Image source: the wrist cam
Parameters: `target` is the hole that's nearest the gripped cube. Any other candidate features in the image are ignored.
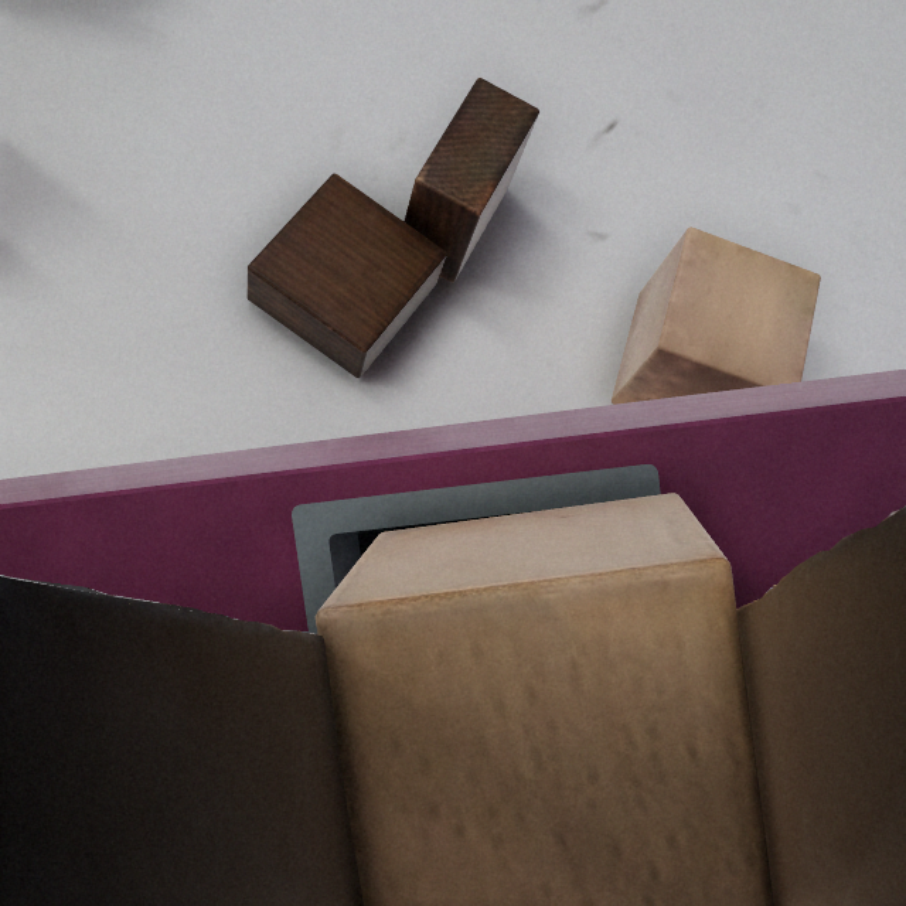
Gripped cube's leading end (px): (547, 656)
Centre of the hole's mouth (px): (493, 662)
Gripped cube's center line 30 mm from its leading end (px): (546, 783)
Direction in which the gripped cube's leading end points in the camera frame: [0.09, -0.12, 0.99]
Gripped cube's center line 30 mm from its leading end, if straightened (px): (549, 779)
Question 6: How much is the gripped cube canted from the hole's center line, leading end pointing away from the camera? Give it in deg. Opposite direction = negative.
-1
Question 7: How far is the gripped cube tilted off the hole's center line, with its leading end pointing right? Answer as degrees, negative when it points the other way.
0
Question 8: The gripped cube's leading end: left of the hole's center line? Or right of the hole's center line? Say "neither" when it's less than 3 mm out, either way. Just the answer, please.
Right
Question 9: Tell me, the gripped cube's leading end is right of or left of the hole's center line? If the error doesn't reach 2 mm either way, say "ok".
Right
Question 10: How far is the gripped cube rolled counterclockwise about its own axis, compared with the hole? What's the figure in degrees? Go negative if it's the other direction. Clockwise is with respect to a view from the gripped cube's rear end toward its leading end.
1
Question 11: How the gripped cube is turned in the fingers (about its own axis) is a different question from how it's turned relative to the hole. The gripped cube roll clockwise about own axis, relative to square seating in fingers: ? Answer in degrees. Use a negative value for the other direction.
-1
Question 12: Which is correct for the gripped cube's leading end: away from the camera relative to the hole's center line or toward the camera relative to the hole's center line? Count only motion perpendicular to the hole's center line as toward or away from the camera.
Toward
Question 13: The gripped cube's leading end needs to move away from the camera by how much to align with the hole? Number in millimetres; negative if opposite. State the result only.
2.4
